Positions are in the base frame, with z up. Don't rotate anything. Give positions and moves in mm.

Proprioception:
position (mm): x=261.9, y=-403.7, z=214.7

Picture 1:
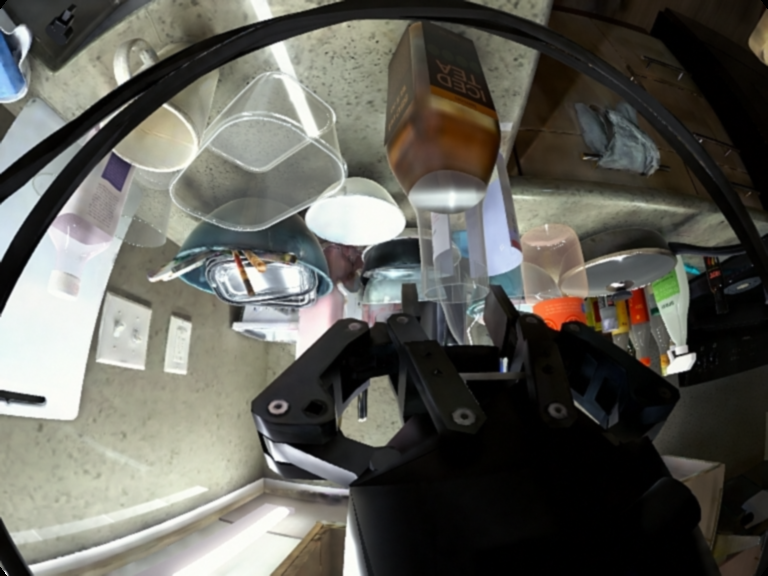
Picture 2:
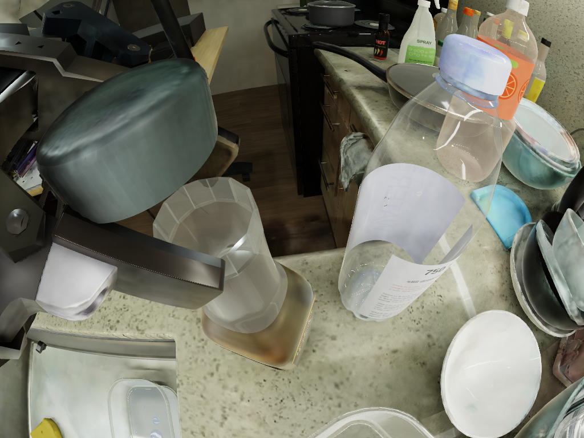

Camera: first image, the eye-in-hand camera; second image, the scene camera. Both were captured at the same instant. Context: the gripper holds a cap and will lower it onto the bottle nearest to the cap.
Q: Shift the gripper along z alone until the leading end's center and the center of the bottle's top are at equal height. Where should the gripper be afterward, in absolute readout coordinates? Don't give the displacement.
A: x=261.9, y=-403.7, z=185.5
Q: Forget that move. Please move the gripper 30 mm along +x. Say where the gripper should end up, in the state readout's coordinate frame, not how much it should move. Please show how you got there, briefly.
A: Now at x=261.9, y=-403.7, z=214.7
Move by x=30.0, y=0.0, z=0.0
x: 261.9 + 30.0 = 291.9
y: -403.7 + 0.0 = -403.7
z: 214.7 + 0.0 = 214.7
Answer: x=291.9, y=-403.7, z=214.7
